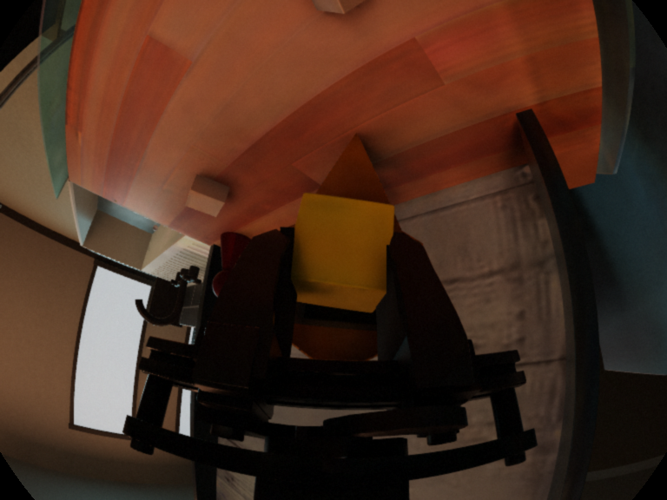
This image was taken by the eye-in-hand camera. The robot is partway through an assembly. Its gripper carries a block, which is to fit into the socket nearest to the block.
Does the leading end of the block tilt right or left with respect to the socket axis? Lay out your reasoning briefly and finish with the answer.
Leading end at x=339, y=271
20 mm back along its center line: x=341, y=250
If it were straight, that would be at x=337, y=251
The difference has a component of 4.6 px right
At about 3.15 px/mm, that's 4.6 / 3.15 = 1.5 mm
Its rear end leans asin(1.5 / 20) = 4° that way, so its leading end points left
So: left
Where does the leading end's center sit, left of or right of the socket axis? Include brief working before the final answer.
Leading end at x=339, y=271, socket at x=343, y=279
Gap along the axis ≈ 3.6 mm
Pushed straight in, it lands at x=339, y=274
Its miss has a component of 4.1 px left
Scale that way ≈ 2.52 px/mm
Offset = 4.1 / 2.52 = 1.6 mm
So: left
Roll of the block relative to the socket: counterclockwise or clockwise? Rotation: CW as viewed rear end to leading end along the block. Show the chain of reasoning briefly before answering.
Across its leading end, its midline runs from x=301, y=265 to x=376, y=277
Matched to the socket, that would run from x=301, y=267 to x=376, y=275
So it's rolled about 3° clockwise
So: clockwise
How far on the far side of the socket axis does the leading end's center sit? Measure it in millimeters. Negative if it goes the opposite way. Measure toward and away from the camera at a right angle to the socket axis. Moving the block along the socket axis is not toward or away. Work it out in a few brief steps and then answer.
Leading end at x=339, y=271, socket at x=343, y=279
Gap along the axis ≈ 3.6 mm
Pushed straight in, it lands at x=339, y=274
Its miss has a component of 5.5 px farther from the camera
Scale that way ≈ 2.39 px/mm
Offset = 5.5 / 2.39 = 2.3 mm
So: 2.3
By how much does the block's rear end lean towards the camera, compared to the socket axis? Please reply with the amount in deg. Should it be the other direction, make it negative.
0
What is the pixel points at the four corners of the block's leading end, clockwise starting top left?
x=308, y=233, x=379, y=243, x=372, y=313, x=294, y=301
